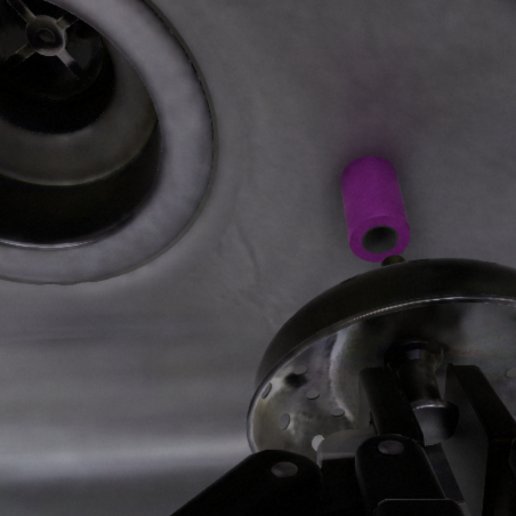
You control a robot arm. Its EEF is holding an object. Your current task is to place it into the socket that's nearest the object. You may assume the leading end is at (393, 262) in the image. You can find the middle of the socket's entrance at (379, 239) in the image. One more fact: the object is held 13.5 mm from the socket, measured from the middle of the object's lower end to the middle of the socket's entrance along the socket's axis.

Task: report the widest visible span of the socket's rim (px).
33 px
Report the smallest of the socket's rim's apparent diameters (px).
24 px
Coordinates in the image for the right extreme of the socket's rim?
(396, 236)
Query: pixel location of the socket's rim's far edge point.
(382, 251)
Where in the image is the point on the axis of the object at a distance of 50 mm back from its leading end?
(424, 418)
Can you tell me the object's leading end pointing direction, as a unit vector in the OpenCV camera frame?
[-0.04, -0.78, 0.63]
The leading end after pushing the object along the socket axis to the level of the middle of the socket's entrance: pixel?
(386, 228)
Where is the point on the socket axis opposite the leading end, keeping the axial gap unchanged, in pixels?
(386, 273)
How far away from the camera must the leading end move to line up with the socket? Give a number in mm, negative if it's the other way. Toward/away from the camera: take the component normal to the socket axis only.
4
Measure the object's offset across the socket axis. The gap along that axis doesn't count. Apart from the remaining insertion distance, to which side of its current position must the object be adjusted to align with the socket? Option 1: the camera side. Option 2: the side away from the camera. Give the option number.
2
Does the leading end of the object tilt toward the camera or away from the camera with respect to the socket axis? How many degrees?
0°
